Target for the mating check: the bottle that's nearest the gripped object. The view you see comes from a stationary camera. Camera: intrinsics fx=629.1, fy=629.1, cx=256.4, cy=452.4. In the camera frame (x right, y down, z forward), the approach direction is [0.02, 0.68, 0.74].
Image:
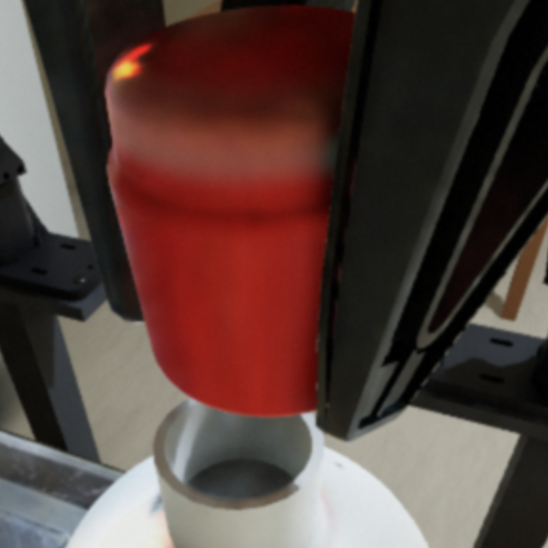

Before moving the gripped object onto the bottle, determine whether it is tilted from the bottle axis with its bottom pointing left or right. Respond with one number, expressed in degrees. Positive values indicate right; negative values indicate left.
3

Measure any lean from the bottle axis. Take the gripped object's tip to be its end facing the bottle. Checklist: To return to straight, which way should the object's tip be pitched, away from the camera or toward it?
The tip should be pitched 3° toward the camera.

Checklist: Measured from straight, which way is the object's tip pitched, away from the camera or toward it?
The tip is pitched 3° away from the camera.

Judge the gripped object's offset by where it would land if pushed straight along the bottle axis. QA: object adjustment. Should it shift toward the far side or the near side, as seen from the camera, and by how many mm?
Near side, 2.6 mm

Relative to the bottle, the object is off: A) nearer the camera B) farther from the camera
B
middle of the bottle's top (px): (238, 441)
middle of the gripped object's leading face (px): (274, 335)
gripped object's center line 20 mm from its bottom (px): (264, 165)
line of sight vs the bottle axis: 44°
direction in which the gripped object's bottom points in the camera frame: [0.07, 0.63, 0.77]
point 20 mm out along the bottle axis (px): (231, 313)
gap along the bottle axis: 15.0 mm
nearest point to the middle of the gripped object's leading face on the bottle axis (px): (233, 350)
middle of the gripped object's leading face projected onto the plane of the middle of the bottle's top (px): (274, 426)
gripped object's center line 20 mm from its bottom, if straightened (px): (275, 159)
